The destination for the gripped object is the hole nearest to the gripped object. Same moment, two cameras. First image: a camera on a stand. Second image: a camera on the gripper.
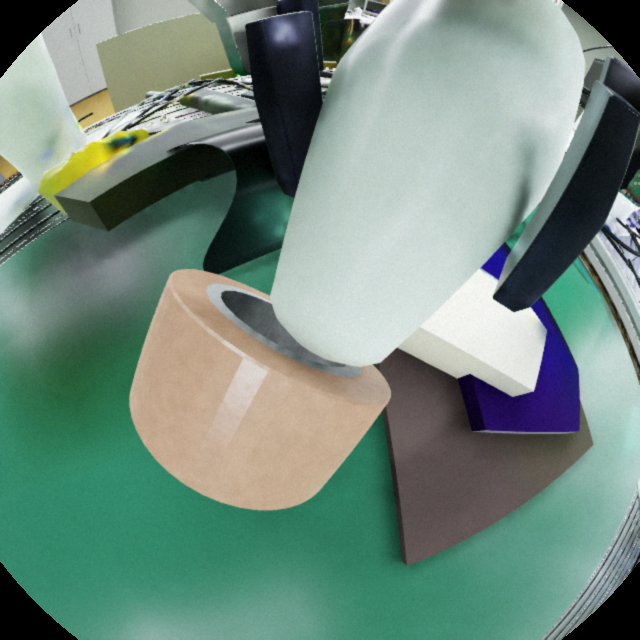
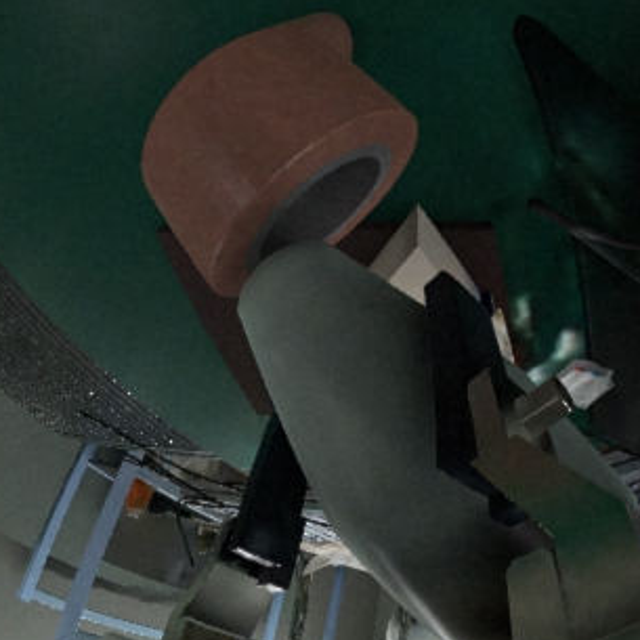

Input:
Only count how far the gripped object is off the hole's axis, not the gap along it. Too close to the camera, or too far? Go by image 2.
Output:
Too close.
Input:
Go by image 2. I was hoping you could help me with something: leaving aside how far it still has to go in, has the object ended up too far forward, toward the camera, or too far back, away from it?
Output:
forward
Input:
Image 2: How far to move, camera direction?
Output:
5.5 mm away from the camera.
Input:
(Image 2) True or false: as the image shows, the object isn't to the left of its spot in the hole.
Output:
False
